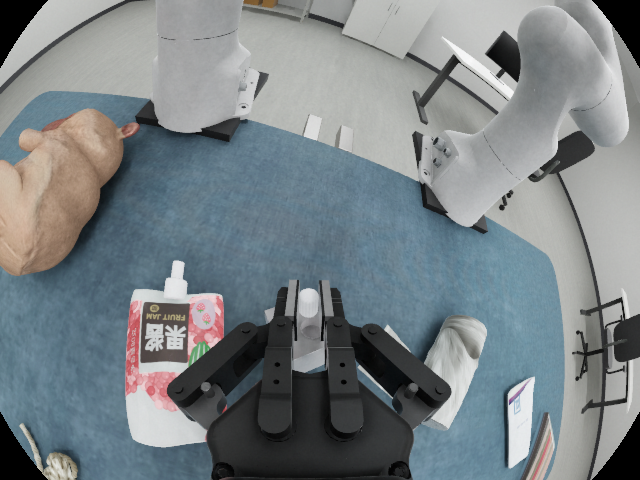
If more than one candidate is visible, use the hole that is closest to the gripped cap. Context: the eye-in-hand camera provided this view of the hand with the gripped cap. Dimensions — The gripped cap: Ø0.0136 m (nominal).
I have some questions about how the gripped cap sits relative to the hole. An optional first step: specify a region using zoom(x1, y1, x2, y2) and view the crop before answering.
zoom(260, 270, 360, 370)
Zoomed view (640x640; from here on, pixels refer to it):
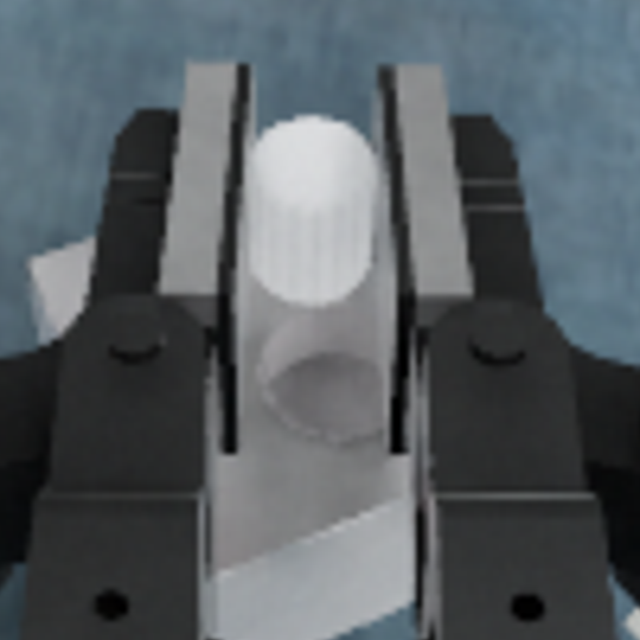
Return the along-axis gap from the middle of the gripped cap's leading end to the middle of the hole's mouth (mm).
13.0 mm
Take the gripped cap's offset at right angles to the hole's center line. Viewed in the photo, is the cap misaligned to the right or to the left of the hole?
Left
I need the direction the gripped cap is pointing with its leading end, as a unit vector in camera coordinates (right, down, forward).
[-0.05, 0.82, 0.57]
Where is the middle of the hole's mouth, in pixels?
(336, 371)
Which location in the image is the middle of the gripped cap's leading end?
(309, 263)
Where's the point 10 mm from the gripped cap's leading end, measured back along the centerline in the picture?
(311, 207)
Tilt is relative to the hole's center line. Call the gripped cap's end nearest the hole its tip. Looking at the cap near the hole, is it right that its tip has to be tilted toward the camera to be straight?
No
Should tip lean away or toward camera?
away
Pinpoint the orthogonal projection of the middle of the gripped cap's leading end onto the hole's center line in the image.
(339, 314)
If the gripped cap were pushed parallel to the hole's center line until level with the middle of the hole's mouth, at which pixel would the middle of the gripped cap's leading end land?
(307, 322)
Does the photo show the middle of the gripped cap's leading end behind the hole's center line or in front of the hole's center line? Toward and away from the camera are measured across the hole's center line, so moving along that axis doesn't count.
behind
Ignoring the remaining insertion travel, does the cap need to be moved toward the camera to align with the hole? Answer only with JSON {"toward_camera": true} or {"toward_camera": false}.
{"toward_camera": true}
